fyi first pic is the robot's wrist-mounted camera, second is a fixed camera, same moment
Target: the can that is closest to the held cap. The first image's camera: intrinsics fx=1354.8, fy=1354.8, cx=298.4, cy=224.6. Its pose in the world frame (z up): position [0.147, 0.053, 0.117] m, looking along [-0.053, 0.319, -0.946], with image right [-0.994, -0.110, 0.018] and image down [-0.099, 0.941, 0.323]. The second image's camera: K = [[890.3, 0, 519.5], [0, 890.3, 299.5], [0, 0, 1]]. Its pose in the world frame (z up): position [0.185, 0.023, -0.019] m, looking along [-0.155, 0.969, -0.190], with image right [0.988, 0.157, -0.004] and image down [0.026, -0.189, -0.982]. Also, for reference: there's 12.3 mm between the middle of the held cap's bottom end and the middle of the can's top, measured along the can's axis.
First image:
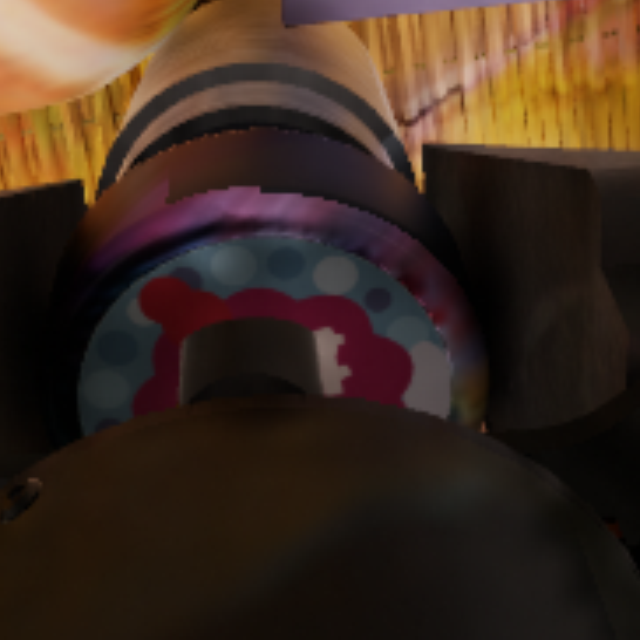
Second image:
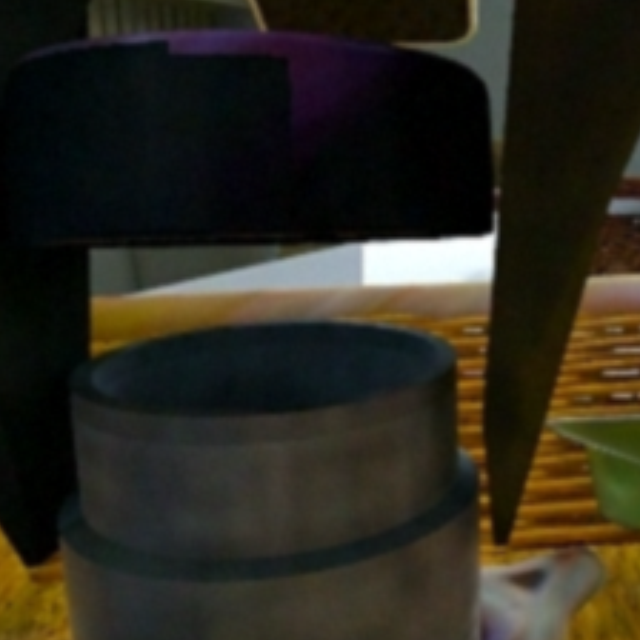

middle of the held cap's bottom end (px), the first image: (261, 320)
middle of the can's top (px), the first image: (256, 259)
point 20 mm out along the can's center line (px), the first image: (254, 321)
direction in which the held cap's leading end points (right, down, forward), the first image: [-0.05, -0.45, 0.89]
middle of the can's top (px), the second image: (273, 358)
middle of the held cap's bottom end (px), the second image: (270, 241)
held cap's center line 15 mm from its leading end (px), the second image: (263, 103)
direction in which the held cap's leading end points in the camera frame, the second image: [0.03, 1.00, 0.05]
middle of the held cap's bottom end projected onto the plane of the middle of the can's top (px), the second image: (276, 351)
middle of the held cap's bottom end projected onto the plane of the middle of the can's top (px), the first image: (262, 282)
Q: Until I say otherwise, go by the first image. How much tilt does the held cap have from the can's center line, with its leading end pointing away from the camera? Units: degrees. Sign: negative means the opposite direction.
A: -8
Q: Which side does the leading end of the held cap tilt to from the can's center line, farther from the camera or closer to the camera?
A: closer
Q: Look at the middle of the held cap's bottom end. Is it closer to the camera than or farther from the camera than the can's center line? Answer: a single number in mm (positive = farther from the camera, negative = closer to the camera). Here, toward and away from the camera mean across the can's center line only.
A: 3.1
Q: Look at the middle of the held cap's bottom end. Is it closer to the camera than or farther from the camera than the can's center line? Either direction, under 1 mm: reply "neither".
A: farther
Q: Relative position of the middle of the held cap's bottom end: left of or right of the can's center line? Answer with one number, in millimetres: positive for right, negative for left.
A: 0.8
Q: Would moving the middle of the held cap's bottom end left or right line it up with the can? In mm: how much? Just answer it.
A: left, 0.8 mm
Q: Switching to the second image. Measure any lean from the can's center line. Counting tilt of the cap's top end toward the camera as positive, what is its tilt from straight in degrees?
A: -8°
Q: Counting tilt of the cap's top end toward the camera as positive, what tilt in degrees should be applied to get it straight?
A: 8°
